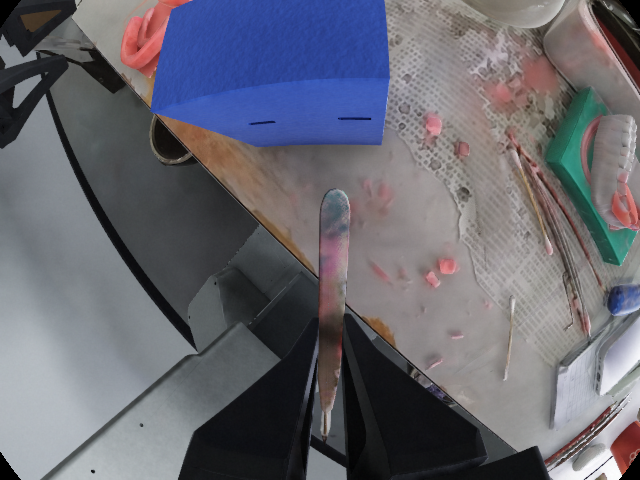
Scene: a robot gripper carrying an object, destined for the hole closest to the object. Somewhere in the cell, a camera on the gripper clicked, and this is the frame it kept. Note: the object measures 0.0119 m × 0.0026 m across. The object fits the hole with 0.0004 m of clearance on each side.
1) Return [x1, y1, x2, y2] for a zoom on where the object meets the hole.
[200, 50, 480, 330]
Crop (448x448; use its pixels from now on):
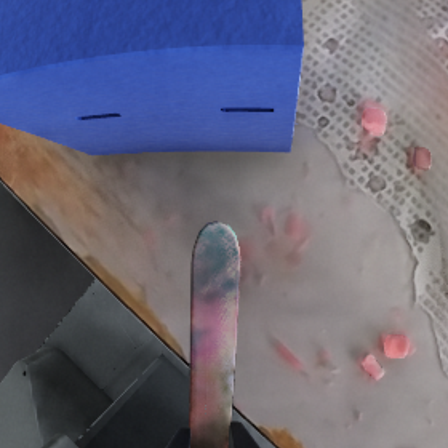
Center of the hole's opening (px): [247, 109]
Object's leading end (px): [217, 220]
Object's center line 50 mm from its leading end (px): [210, 417]
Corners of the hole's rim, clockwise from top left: [220, 107], [274, 108], [274, 112], [222, 111]
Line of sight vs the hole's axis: 74°
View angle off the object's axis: 87°
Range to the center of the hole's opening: 10.5 cm
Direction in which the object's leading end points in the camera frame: [0.03, -0.99, -0.14]

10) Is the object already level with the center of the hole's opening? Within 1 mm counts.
No
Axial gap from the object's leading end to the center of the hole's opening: 28 mm
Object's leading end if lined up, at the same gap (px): [245, 221]
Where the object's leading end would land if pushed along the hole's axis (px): [219, 110]
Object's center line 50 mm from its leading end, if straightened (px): [210, 414]

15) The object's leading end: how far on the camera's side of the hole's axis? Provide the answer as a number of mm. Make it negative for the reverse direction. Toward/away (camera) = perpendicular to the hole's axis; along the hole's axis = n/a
-1

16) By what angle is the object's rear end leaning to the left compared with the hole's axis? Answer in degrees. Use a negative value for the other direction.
0

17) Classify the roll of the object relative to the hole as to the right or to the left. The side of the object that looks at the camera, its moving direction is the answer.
Right

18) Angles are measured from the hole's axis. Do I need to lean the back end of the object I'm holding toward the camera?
No.

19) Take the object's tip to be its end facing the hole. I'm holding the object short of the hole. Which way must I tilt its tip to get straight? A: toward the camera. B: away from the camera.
A
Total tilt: 2°
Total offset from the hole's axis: 7 mm
